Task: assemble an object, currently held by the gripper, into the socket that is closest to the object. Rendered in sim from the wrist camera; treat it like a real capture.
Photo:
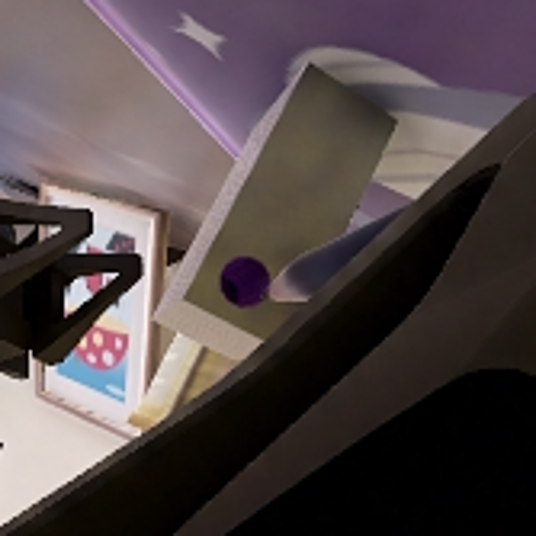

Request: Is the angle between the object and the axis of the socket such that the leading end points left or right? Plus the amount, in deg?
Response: Left, 3°

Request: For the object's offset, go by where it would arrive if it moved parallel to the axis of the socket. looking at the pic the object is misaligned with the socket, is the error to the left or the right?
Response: to the right

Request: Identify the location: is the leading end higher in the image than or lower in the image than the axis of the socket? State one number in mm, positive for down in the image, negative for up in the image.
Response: 2.7

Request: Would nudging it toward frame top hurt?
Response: No

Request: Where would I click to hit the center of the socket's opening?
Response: (245, 281)

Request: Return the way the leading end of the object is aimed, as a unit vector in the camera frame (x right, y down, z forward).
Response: [-0.44, 0.14, 0.88]

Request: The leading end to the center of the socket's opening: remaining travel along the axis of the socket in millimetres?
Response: Can't tell exactly when looking along the axis: roughly 0 to 5 mm. A look from the side would help.

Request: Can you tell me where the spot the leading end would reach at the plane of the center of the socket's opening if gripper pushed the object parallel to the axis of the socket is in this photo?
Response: (260, 297)

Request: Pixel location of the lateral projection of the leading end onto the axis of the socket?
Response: (248, 280)
